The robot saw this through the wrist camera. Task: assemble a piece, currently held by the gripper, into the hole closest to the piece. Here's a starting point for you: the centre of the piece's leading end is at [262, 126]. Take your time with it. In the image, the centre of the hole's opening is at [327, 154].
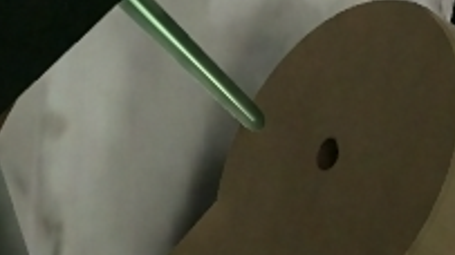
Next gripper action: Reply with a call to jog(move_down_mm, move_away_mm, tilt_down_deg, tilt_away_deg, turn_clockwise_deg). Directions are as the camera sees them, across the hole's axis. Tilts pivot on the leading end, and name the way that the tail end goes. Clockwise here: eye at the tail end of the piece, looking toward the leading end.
jog(-1.0, 7.2, 13, -9, 0)
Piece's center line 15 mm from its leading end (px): [175, 45]
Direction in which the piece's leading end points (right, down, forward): [0.71, 0.68, 0.18]
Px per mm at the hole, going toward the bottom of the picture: 7.7
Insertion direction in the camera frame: [0.78, 0.50, 0.36]
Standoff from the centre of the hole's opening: 15 mm
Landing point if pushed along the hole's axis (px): [353, 178]
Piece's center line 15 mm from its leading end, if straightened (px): [165, 72]
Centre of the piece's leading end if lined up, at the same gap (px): [239, 104]
